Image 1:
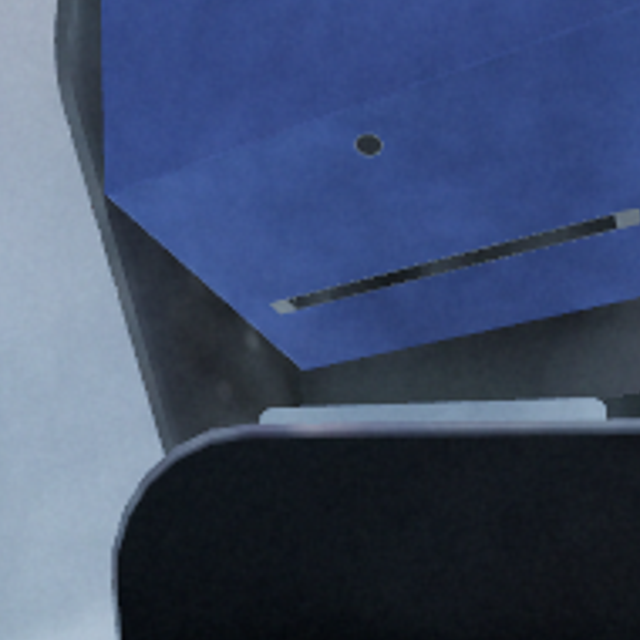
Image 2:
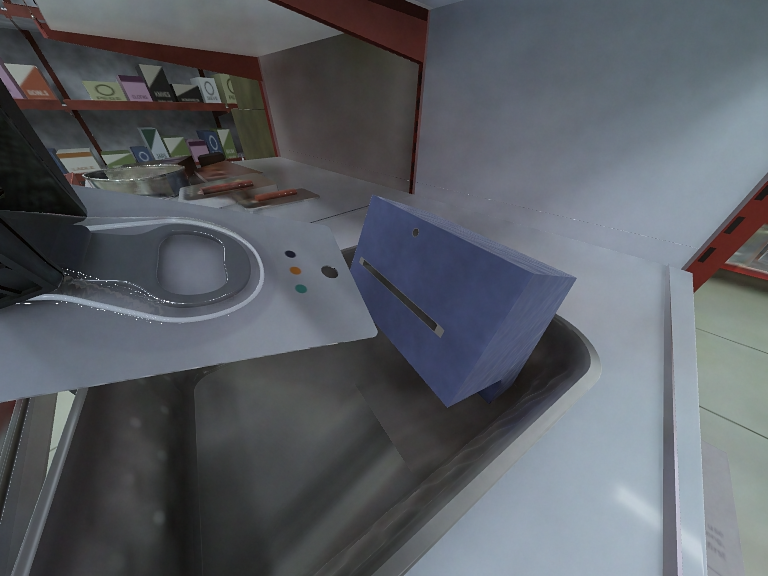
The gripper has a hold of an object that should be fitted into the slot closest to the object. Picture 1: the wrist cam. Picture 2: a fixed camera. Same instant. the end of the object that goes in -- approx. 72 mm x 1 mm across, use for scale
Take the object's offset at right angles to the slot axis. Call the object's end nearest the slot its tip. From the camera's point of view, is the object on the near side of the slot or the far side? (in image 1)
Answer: The near side.
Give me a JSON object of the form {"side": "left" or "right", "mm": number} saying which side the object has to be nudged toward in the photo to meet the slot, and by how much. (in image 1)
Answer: {"side": "right", "mm": 2.1}
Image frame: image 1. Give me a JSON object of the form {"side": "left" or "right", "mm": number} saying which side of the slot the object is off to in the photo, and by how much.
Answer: {"side": "left", "mm": 2.1}
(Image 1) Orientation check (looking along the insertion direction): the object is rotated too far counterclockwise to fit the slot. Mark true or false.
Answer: False
